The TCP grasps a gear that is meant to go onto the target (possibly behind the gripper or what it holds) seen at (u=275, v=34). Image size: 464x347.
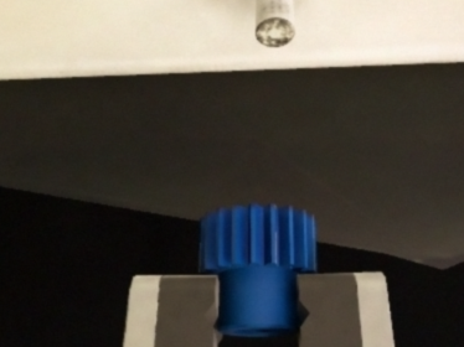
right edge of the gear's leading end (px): [315, 220]
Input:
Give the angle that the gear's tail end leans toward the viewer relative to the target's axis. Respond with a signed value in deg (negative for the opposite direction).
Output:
-9
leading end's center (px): [257, 221]
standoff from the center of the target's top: 34.7 mm
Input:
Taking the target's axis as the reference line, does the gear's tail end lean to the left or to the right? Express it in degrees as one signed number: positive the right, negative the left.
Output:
-1
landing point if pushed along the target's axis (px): [254, 76]
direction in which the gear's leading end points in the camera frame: [0.00, -0.96, 0.27]
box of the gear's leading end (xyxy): [200, 202, 315, 237]
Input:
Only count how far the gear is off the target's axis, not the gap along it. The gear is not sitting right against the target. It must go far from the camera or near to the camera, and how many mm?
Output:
Near to the camera, by 11.9 mm.
